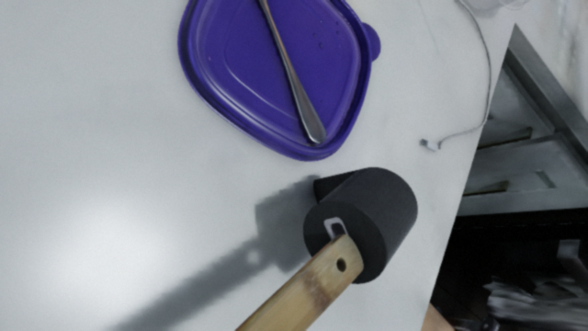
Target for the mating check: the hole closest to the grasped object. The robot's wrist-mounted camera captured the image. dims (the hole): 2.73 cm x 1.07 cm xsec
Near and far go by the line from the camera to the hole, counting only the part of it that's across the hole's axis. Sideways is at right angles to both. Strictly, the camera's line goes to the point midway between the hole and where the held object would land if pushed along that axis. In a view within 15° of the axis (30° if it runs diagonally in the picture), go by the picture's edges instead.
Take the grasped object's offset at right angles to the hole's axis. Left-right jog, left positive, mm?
7.0 mm
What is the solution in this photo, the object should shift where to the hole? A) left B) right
A
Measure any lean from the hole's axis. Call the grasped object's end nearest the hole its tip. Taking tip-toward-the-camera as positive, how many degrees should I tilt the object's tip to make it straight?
-6 degrees
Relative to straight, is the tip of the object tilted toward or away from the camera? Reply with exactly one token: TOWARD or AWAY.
TOWARD
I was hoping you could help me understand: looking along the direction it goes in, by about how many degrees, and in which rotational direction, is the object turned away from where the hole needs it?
5° counterclockwise
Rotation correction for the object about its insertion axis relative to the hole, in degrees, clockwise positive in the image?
+5
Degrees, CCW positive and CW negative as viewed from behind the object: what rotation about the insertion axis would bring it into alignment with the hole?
-5°
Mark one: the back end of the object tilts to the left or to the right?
left
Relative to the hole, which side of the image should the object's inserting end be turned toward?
Left
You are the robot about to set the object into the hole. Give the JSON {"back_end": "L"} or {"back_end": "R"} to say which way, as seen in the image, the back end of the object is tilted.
{"back_end": "L"}
